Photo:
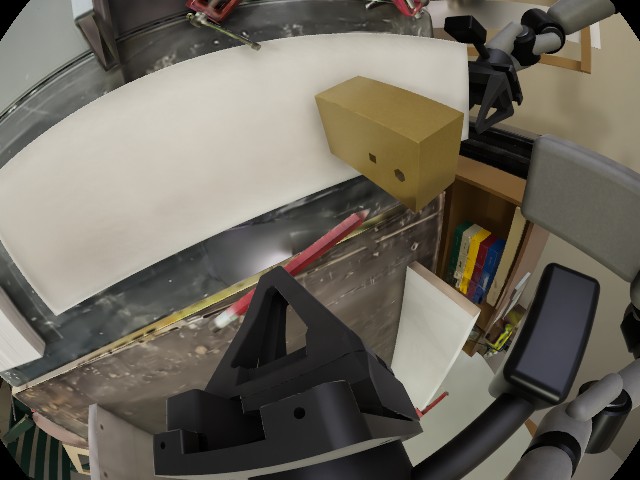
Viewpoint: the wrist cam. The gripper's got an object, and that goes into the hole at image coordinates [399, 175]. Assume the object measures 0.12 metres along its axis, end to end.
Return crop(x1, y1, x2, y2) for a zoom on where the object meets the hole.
crop(320, 150, 430, 260)
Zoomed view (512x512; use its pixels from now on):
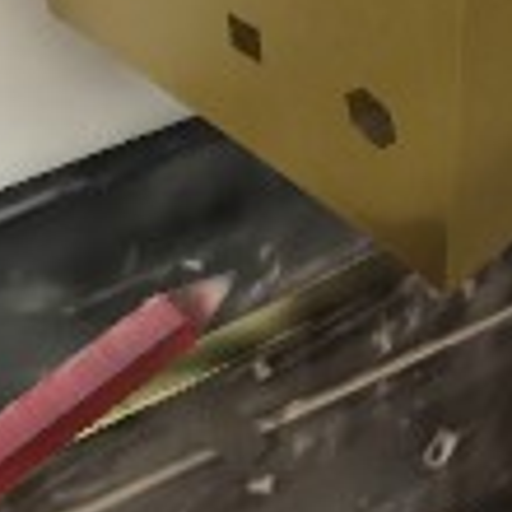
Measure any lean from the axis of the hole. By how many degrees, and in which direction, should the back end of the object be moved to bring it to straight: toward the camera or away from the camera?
7°, toward the camera
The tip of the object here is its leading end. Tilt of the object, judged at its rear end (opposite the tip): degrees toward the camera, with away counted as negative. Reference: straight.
-7°
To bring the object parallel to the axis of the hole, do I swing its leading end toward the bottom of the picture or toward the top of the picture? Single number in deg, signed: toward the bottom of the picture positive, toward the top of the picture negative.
1
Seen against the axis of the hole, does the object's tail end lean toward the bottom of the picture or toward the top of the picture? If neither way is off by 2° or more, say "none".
none
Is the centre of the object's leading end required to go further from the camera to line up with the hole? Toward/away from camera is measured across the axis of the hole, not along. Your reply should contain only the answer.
no
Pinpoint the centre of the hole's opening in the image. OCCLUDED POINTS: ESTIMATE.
[370, 118]
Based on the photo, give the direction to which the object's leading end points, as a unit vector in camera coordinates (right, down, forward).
[0.80, -0.60, 0.03]
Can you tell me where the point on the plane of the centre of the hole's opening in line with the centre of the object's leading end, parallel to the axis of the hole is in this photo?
[366, 176]
